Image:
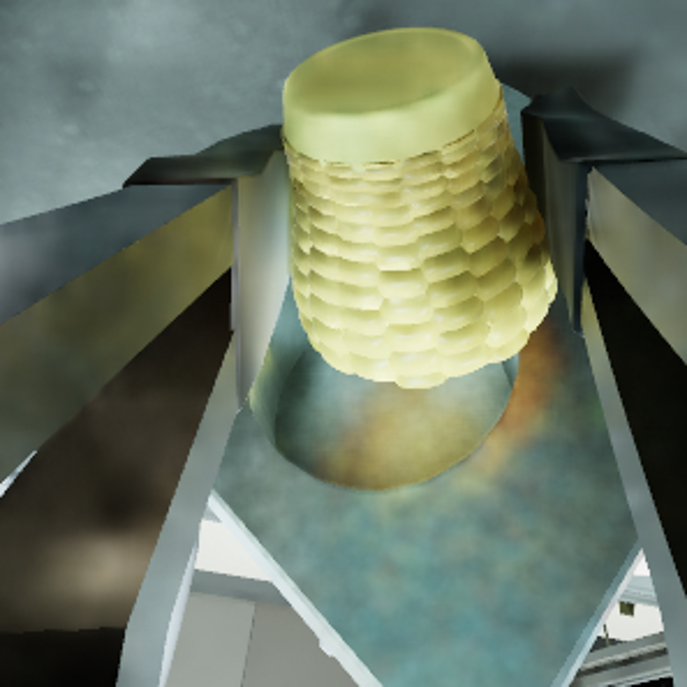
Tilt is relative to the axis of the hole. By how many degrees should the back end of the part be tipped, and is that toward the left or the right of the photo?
5°, toward the right.

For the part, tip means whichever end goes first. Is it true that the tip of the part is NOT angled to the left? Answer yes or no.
yes

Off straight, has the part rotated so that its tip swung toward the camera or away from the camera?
Toward the camera

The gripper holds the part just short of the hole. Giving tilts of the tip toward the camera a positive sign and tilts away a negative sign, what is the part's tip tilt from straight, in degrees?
+17°

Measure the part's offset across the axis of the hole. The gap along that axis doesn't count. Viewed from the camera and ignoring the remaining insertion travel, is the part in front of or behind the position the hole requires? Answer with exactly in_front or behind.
behind

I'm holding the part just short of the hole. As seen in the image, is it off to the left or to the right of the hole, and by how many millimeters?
To the right, 7.9 mm
